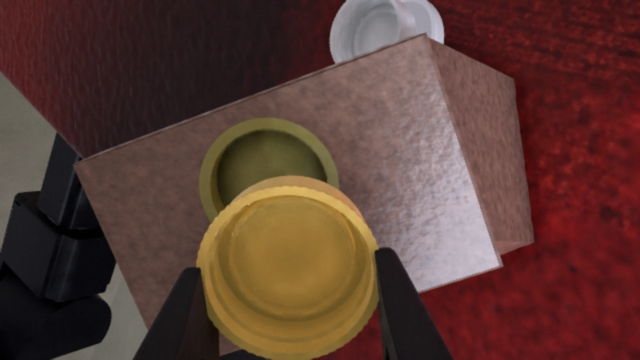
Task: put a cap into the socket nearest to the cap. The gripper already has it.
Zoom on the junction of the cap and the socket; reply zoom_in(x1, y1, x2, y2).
zoom_in(150, 30, 480, 360)
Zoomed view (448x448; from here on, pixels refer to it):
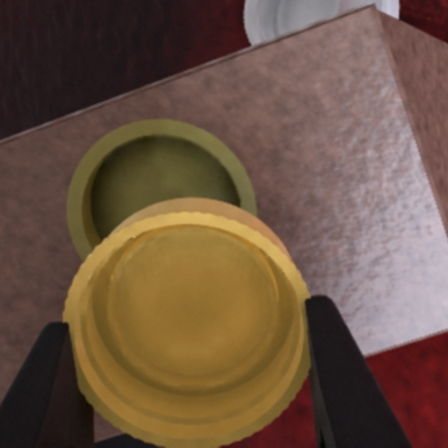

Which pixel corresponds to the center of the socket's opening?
(161, 214)

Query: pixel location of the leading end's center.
(193, 299)

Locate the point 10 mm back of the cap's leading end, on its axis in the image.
(190, 326)

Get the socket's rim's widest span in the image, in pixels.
161

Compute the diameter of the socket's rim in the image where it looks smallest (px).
154

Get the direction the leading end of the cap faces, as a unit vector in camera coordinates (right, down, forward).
[0.01, -0.24, 0.97]

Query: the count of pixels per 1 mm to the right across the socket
4.9

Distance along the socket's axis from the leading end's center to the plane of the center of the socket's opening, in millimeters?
53 mm

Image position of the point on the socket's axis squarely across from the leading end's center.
(105, 301)

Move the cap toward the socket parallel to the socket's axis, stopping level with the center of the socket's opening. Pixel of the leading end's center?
(223, 212)

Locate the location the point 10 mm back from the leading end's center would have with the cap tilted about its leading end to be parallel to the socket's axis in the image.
(185, 324)

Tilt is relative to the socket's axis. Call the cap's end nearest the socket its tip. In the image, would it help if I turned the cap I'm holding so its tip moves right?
Yes

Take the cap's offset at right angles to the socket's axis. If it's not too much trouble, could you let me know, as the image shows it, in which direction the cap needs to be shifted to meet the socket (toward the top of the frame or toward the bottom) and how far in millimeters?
Toward the bottom of the frame, 1 mm

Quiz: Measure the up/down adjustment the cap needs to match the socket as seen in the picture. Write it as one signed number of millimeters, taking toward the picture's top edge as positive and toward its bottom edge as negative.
-1 mm
